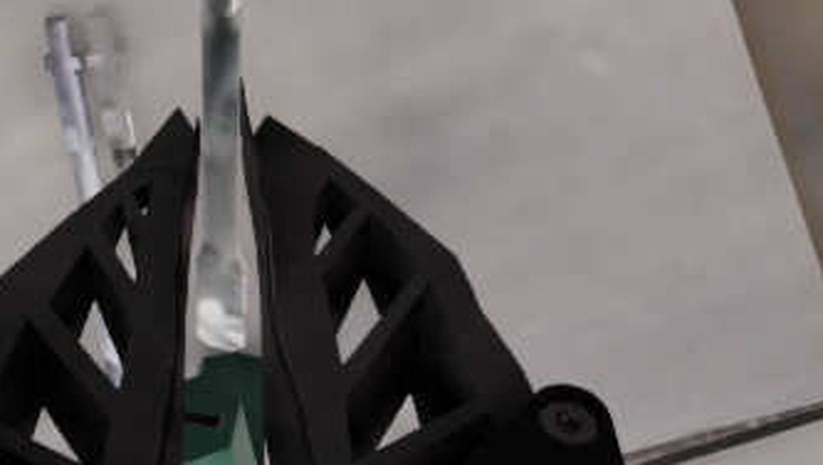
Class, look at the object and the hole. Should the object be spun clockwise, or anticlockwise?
anticlockwise
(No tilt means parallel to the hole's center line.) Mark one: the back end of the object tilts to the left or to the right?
right
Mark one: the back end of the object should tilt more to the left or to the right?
left
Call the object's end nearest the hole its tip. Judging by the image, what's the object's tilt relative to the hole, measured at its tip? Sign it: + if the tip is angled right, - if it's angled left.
-10°
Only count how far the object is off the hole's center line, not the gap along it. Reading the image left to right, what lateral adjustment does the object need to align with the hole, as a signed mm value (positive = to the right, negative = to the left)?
-7 mm
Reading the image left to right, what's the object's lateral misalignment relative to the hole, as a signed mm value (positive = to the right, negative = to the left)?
+7 mm
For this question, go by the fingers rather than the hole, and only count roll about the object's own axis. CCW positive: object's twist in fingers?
-19°
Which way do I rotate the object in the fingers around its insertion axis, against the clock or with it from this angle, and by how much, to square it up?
Against the clock, 19°
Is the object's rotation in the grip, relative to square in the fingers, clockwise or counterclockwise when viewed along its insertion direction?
Clockwise
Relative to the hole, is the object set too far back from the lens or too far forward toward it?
Too far back from the lens, 6 mm.
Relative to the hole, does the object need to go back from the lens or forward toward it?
Forward toward the lens, 6 mm.
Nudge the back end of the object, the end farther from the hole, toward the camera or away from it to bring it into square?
Toward the camera
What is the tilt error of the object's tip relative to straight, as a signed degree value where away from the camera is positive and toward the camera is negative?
-13°
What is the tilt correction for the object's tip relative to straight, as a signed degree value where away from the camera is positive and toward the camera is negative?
+13°
